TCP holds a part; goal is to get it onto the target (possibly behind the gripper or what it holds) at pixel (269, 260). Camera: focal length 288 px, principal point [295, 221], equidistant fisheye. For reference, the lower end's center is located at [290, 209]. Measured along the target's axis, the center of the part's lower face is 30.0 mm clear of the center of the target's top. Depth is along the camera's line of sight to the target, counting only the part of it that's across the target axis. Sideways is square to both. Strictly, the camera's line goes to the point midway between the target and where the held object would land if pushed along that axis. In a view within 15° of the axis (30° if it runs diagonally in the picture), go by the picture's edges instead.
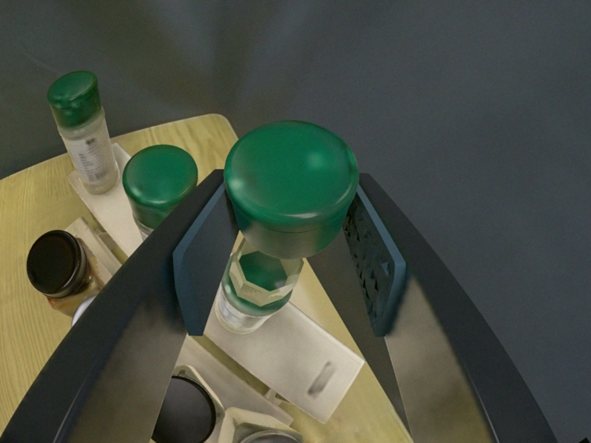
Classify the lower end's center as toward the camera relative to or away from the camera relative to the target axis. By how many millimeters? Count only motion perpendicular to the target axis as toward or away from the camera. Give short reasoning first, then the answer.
Lower end at [290, 209], target at [269, 260]
Gap along the axis ≈ 30.0 mm
Pushed straight on, it lands at [269, 248]
Its miss has a component of 10.6 px away from the camera
Scale that way ≈ 2.22 px/mm
Offset = 10.6 / 2.22 = 4.8 mm
=> away, 4.8 mm
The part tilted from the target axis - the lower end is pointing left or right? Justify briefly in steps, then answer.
Lower end at [290, 209]
20 mm back along its center line: [291, 169]
If it were straight, that would be at [311, 170]
The difference has a component of 17.4 px left
At about 3.81 px/mm, that's 17.4 / 3.81 = 4.6 mm
Its back end leans asin(4.6 / 20) = 13° that way, so its lower end points right
=> right
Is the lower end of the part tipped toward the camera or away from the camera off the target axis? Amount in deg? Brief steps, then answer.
Lower end at [290, 209]
20 mm back along its center line: [291, 169]
If it were straight, that would be at [311, 170]
The difference has a component of 6.6 px toward the camera
At about 2.74 px/mm, that's 6.6 / 2.74 = 2.4 mm
Its back end leans asin(2.4 / 20) = 7° that way, so its lower end points away from the camera
=> away, 7°
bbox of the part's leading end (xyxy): [236, 168, 343, 259]
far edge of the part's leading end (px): [310, 171]
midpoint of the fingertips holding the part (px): [290, 198]
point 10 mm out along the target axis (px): [275, 250]
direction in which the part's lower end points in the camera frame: [-0.03, 0.49, 0.87]
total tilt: 15°
